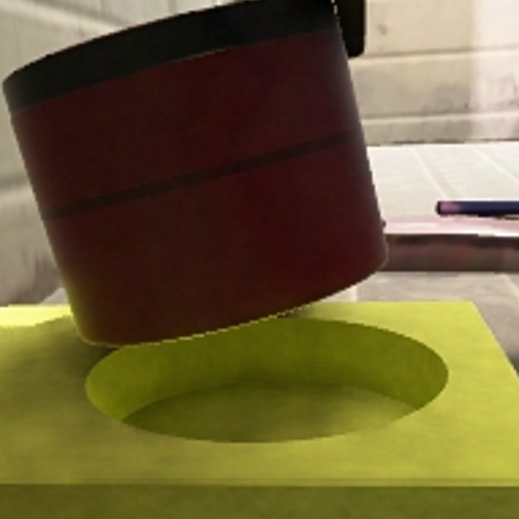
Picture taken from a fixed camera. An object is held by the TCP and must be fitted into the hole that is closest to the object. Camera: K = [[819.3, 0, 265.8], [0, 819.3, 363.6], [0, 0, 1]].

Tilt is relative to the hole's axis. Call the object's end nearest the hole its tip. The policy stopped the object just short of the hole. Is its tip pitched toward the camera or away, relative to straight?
Its tip is pitched toward the camera.

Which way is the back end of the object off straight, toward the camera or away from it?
Away from the camera, by 4°.

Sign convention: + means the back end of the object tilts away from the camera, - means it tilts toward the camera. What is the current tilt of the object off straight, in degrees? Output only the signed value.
+4

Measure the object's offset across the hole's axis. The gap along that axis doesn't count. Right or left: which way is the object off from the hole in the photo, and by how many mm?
Left, 5.7 mm

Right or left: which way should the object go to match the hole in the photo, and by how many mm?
Right, 5.7 mm

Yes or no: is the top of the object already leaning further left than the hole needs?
yes

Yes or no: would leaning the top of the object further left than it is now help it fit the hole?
no

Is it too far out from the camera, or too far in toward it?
Too far out from the camera, 19.4 mm.

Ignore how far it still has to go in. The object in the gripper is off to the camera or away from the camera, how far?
Away from the camera, 19.4 mm.

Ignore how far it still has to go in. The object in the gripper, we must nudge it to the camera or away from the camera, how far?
To the camera, 19.4 mm.
